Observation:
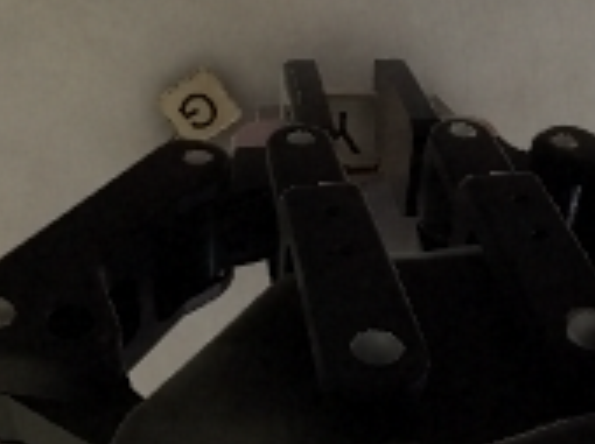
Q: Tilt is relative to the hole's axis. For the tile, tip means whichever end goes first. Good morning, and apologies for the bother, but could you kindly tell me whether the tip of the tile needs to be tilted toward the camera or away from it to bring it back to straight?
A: Toward
